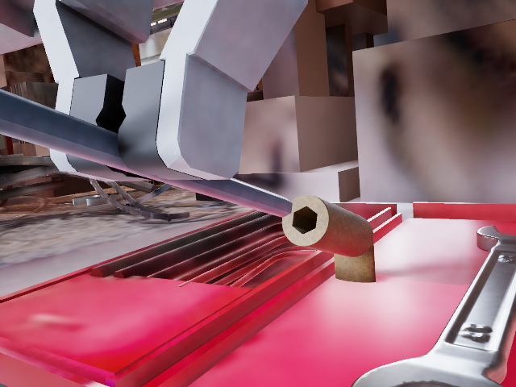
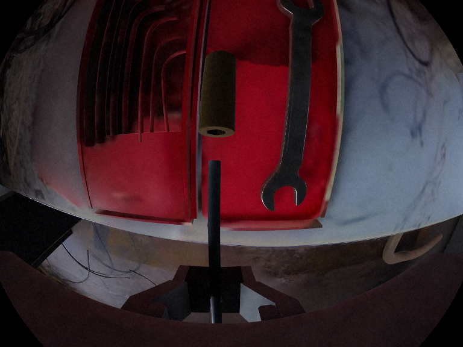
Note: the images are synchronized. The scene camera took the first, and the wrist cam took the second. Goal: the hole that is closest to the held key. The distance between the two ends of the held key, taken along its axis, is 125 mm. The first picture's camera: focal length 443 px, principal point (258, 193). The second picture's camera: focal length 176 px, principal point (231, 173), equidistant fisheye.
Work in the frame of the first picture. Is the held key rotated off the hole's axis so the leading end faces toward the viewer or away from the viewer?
Away
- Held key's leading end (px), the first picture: (284, 207)
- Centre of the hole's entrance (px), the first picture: (304, 220)
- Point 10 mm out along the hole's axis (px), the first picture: (290, 215)
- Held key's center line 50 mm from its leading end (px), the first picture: (172, 169)
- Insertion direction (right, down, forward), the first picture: [0.54, 0.20, 0.82]
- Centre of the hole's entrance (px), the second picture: (216, 132)
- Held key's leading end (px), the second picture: (214, 161)
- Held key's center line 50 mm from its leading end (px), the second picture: (215, 267)
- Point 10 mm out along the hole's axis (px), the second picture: (215, 153)
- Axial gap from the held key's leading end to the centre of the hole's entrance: 13.9 mm
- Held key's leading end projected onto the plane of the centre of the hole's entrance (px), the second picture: (215, 131)
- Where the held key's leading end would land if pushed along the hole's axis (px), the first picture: (304, 214)
